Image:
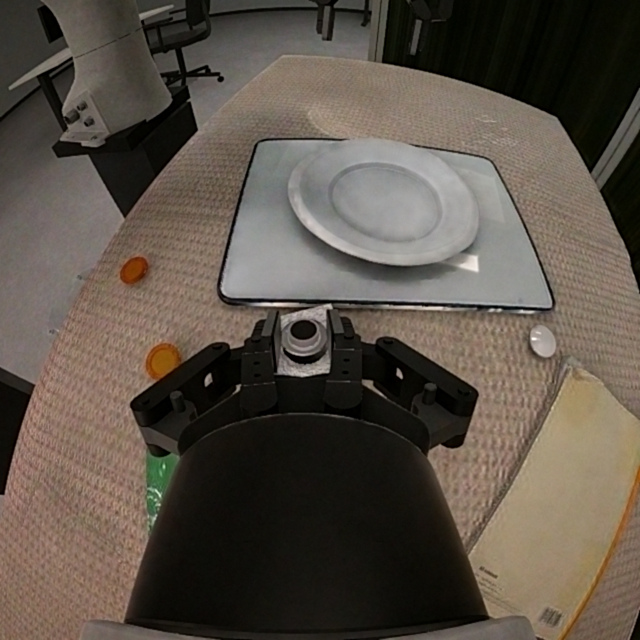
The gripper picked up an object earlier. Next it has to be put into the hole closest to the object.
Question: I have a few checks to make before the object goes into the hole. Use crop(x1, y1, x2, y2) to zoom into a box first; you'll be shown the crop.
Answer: crop(250, 300, 350, 400)
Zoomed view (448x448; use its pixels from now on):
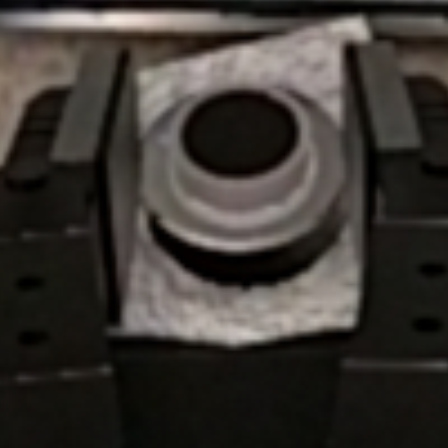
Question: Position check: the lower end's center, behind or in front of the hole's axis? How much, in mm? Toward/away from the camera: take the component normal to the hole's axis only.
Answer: 0.6 mm in front
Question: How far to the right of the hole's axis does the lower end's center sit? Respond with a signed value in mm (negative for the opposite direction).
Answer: -0.4
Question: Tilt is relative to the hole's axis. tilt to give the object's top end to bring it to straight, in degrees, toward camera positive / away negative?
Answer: +17°
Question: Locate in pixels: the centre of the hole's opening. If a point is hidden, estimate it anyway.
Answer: x=247, y=188
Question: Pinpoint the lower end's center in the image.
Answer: x=243, y=184
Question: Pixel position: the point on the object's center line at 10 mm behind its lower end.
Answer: x=240, y=136
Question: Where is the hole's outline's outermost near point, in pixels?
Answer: x=256, y=288
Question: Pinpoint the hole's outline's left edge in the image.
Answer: x=141, y=197
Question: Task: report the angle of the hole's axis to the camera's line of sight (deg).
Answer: 23
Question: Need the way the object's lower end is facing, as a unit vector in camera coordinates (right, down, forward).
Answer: [0.02, 0.69, 0.72]
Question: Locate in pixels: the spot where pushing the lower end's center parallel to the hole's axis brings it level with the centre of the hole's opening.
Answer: x=244, y=192
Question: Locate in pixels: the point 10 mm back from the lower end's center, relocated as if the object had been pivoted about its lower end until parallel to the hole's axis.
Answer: x=241, y=154
